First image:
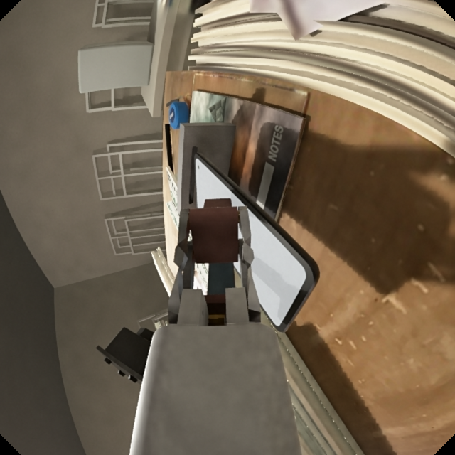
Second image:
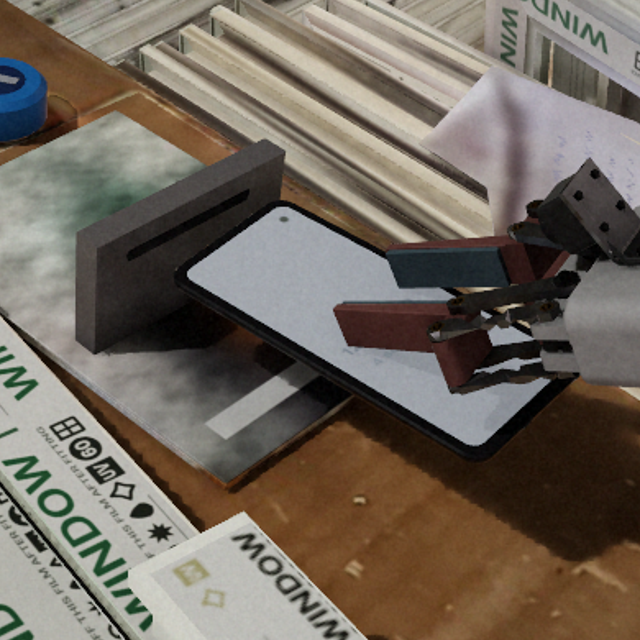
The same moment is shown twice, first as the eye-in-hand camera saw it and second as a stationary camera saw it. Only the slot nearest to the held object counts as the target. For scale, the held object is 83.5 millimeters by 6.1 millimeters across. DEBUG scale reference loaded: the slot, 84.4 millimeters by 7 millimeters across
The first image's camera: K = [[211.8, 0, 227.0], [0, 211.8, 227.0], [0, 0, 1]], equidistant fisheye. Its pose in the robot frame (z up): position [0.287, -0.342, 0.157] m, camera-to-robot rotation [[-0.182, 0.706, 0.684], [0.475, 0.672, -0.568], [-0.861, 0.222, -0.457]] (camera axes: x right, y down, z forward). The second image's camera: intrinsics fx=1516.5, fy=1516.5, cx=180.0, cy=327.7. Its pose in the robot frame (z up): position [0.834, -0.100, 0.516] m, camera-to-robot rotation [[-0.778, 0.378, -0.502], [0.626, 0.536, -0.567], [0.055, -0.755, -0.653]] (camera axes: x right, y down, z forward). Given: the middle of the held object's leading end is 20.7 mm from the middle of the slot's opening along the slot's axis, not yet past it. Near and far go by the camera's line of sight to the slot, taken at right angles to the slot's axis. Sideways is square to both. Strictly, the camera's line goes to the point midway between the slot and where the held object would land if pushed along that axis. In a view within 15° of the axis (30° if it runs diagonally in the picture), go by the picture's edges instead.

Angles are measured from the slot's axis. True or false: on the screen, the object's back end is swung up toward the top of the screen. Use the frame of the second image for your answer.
True

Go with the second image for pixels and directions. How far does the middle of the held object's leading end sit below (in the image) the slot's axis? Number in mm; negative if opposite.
-3.9

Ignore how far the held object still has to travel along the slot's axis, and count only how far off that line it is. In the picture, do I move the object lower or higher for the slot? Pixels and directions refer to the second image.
Move it lower in the picture.

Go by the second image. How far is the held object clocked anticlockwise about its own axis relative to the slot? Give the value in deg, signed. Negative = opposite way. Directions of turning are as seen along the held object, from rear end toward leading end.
5

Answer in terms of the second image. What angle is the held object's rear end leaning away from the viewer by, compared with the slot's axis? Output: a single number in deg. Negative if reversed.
0
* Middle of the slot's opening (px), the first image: [192, 177]
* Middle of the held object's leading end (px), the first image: [197, 182]
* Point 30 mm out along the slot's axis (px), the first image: [201, 188]
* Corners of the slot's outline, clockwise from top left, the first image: [192, 146], [197, 146], [193, 203], [188, 204]
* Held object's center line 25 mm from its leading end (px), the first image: [204, 192]
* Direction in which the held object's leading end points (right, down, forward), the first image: [-0.45, -0.59, 0.67]
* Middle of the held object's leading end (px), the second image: [223, 237]
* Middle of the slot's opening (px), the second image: [190, 224]
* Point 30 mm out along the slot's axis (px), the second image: [231, 253]
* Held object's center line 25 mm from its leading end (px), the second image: [261, 259]
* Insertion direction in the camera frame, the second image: [-0.68, -0.51, 0.53]
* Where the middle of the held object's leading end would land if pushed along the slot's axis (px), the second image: [194, 218]
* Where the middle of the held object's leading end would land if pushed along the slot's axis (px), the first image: [190, 175]

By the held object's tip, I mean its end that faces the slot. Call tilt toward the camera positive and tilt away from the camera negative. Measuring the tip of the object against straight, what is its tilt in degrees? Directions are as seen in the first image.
-4°

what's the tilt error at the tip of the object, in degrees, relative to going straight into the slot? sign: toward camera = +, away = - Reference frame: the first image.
-4°

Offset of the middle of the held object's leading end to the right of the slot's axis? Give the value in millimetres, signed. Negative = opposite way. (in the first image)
-0.2

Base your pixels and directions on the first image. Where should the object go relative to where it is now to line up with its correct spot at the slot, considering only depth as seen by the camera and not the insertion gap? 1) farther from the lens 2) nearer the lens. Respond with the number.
1

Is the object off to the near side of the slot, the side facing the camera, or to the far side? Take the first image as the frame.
near
